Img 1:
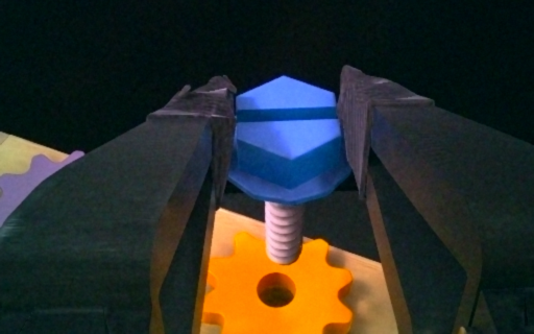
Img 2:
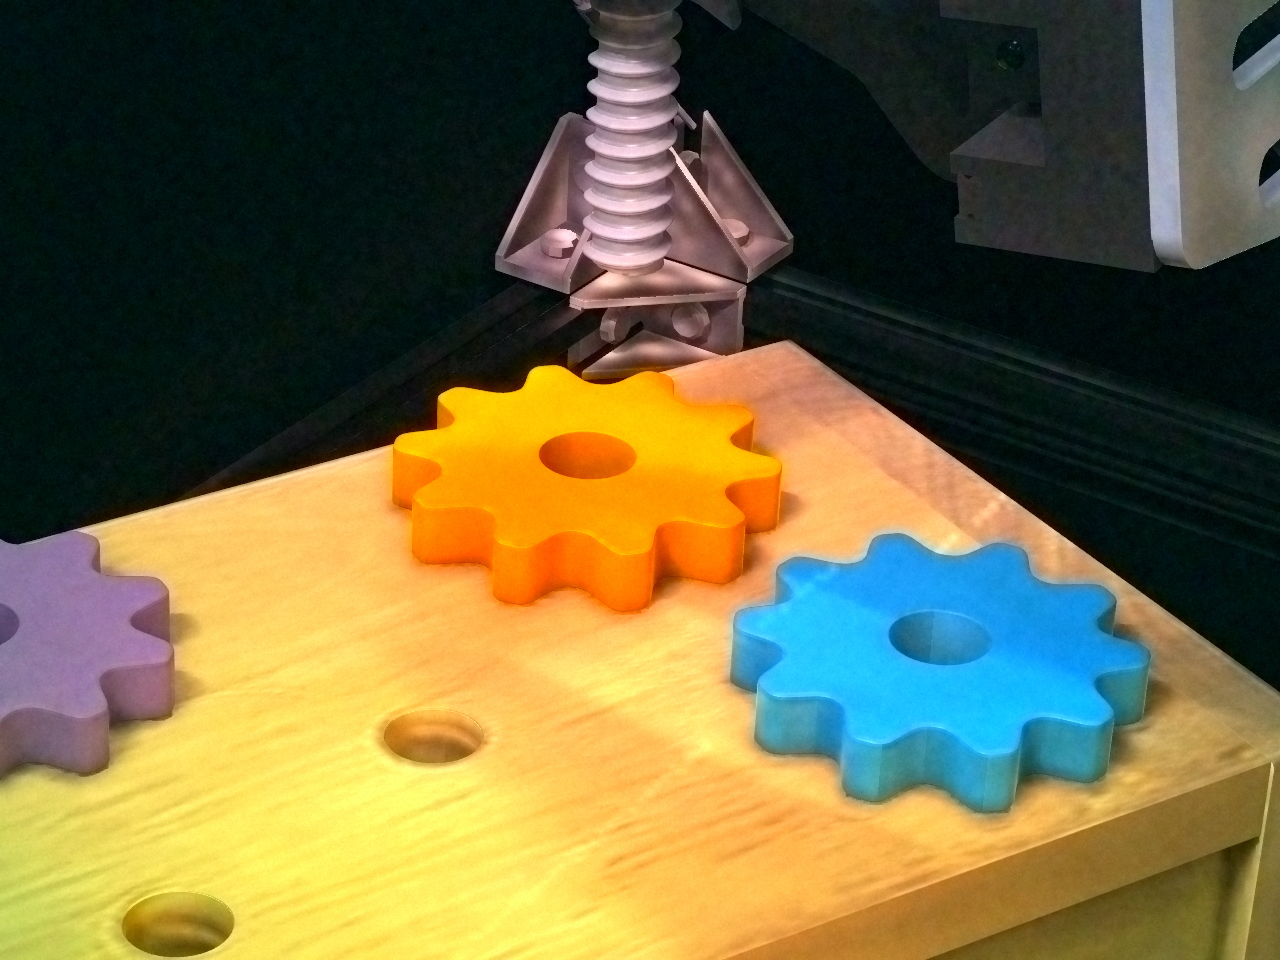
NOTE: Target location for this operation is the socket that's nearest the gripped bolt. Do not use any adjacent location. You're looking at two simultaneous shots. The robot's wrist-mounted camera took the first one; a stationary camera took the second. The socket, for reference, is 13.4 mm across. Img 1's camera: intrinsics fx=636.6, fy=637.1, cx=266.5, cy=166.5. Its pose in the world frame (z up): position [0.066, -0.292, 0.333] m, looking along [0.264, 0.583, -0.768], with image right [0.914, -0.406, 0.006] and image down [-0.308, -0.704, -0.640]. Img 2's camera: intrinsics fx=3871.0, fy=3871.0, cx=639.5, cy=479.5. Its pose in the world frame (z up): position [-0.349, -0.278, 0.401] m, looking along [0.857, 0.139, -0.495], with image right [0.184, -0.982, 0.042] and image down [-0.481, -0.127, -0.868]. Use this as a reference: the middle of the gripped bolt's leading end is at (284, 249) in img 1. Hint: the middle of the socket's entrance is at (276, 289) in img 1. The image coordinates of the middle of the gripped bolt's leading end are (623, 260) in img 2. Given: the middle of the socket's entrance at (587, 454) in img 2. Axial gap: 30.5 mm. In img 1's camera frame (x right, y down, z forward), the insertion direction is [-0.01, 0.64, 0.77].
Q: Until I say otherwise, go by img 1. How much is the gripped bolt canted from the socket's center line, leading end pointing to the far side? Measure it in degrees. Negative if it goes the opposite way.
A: 0
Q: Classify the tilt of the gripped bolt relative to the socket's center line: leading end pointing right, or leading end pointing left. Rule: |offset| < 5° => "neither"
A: neither
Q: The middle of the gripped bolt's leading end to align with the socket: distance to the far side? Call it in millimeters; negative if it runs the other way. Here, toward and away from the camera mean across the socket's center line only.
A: 3.3
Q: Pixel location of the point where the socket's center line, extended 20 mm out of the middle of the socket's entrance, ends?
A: (277, 258)
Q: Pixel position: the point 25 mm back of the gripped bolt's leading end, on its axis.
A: (285, 201)
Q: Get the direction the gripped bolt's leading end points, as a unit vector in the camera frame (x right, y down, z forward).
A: [0.01, 0.64, 0.77]
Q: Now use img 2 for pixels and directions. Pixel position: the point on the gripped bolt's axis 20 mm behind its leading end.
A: (628, 126)
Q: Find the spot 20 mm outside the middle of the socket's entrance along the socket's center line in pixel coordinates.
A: (592, 327)
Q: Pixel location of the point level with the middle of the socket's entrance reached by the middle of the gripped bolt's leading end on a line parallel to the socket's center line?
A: (614, 457)
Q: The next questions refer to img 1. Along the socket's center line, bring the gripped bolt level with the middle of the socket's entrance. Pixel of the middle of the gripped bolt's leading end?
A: (281, 298)
